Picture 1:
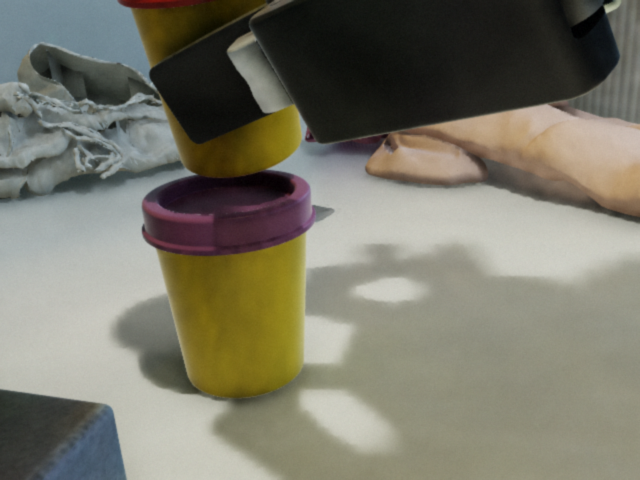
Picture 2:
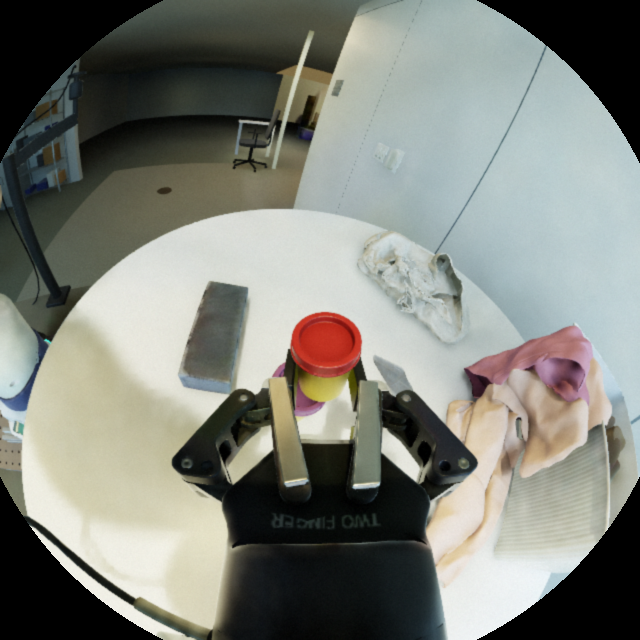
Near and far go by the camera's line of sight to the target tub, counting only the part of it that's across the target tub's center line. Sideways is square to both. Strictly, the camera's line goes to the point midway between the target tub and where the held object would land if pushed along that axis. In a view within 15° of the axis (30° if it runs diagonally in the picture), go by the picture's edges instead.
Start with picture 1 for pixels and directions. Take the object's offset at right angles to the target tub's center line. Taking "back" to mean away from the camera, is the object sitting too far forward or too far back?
too far back
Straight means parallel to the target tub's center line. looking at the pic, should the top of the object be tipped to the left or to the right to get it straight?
right
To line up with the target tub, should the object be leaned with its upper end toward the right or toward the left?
Its upper end should be leaned toward the right.
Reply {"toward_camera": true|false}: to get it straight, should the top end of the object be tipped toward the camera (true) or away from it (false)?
{"toward_camera": false}
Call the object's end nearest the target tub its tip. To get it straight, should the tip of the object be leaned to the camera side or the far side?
Lean it 12° to the camera side.
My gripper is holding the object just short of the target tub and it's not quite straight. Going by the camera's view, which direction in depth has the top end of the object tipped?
Toward the camera
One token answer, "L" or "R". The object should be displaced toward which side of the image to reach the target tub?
L
